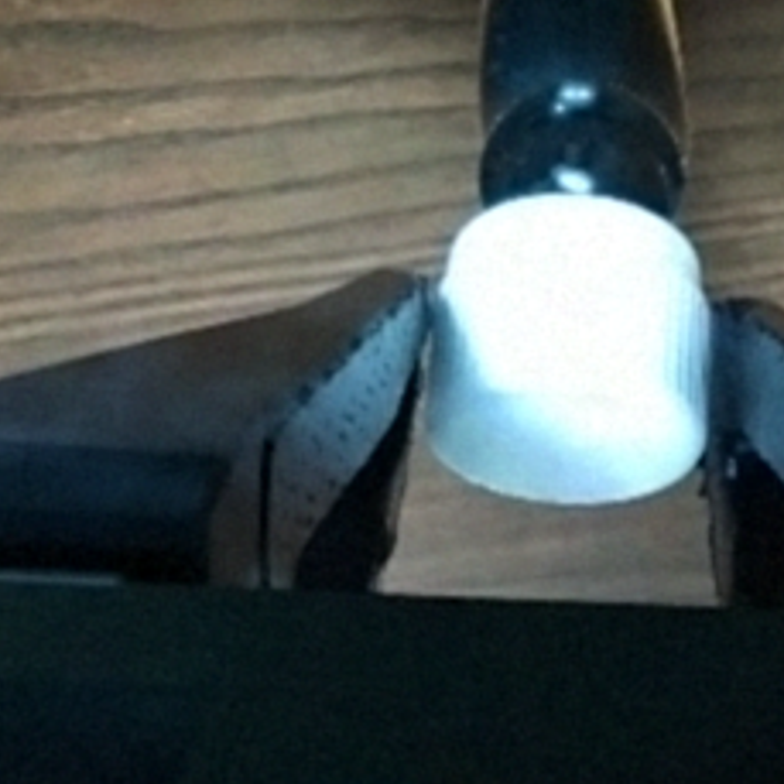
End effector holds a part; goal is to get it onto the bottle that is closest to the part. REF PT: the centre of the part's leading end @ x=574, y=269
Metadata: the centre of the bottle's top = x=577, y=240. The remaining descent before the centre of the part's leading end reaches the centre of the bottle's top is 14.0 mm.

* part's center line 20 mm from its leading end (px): x=564, y=435
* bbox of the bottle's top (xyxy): [484, 157, 671, 317]
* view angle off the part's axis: 57 deg
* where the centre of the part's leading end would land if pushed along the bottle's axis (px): x=578, y=206
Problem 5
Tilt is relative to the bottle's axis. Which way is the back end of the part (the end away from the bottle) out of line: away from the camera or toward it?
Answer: Away from the camera
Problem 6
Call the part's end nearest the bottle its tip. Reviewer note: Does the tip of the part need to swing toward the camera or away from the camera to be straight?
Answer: The tip needs to swing 23° away from the camera.
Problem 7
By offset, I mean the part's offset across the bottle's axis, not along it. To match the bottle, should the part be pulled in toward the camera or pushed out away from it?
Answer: Pushed out
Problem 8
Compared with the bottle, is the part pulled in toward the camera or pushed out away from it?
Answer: Pulled in
